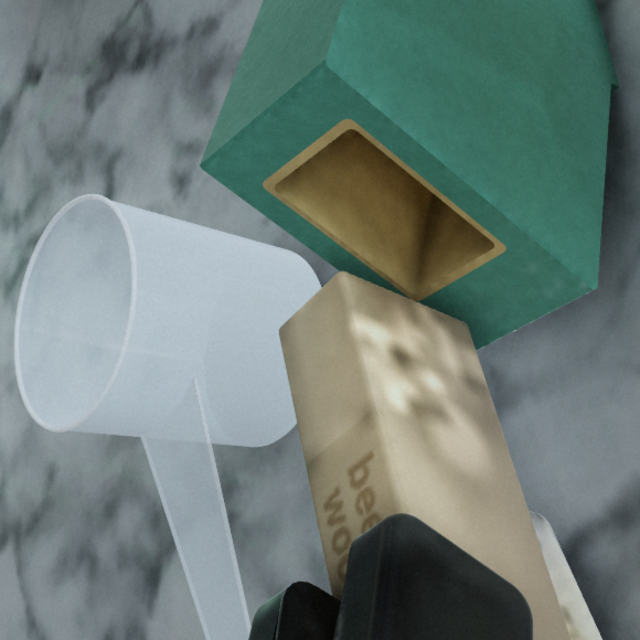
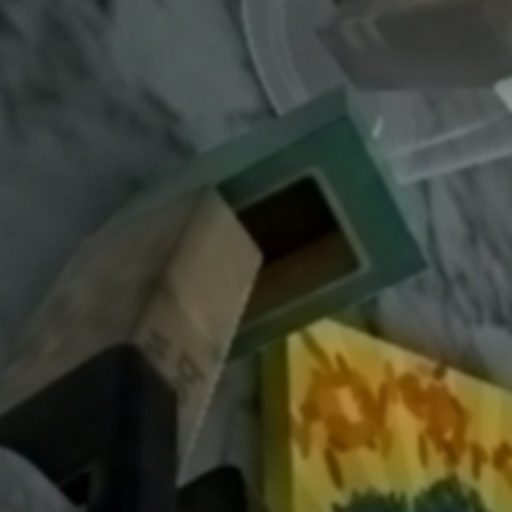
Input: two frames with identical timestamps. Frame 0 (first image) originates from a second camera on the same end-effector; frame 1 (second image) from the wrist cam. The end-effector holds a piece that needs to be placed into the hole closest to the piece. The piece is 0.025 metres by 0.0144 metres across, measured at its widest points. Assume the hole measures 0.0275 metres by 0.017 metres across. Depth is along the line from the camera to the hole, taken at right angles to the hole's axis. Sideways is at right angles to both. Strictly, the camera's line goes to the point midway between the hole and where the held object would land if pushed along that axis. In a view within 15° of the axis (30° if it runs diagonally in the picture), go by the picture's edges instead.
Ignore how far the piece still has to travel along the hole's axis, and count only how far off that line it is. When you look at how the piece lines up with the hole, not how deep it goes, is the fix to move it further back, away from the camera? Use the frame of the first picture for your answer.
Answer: No

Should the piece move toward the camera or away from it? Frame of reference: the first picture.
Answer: toward

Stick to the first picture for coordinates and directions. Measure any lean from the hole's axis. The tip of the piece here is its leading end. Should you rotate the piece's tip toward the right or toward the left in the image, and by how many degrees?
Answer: Toward the right, 21°
